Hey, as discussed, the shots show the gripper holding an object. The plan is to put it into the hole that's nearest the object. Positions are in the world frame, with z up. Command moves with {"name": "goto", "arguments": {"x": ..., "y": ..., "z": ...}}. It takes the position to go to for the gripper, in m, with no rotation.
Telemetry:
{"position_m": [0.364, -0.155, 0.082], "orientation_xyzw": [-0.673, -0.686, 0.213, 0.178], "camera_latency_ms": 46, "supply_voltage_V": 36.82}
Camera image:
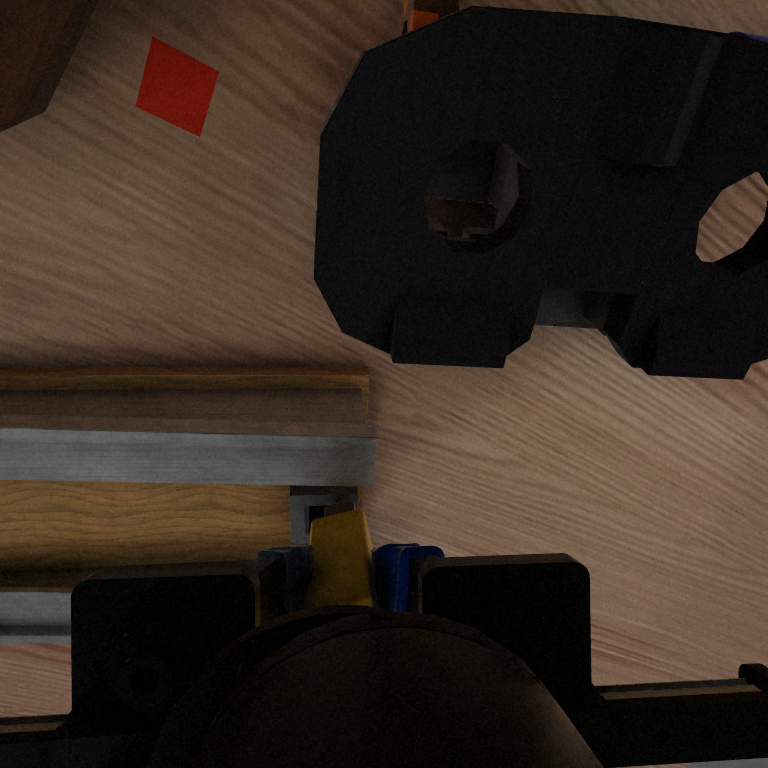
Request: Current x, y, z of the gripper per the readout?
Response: [0.364, -0.155, 0.082]

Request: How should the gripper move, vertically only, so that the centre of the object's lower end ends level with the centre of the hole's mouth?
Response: {"name": "goto", "arguments": {"x": 0.364, "y": -0.155, "z": 0.078}}
